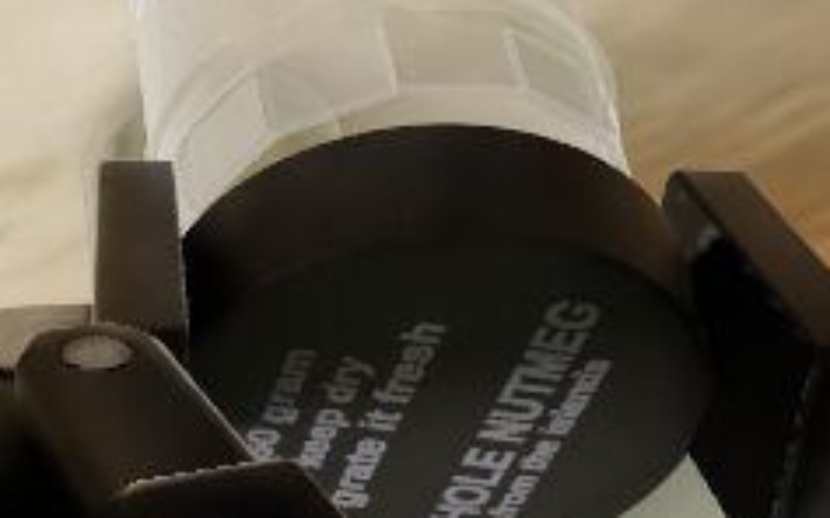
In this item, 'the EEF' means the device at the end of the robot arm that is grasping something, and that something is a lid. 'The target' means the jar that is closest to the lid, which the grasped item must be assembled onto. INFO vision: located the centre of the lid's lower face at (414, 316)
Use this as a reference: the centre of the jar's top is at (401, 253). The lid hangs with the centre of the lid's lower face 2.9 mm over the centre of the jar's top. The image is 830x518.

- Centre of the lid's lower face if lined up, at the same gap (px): (408, 276)
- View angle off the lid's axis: 49.2°
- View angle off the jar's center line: 50.8°
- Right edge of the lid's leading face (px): (689, 266)
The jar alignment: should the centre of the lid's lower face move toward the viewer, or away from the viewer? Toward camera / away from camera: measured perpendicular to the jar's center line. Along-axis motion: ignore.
Toward
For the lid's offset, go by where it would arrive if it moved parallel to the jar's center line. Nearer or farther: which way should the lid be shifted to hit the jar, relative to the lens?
Nearer
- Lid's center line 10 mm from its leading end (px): (425, 397)
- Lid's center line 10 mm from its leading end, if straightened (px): (436, 399)
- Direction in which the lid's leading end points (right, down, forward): [0.04, -0.74, 0.67]
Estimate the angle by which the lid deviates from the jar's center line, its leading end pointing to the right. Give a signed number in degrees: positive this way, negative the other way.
+5.6
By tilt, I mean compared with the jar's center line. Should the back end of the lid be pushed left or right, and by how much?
Right, 5.6°
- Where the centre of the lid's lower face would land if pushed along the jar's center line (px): (408, 293)
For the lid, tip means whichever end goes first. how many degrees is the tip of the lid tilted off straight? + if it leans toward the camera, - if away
-3.9°
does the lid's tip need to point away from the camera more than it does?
no
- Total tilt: 6.9°
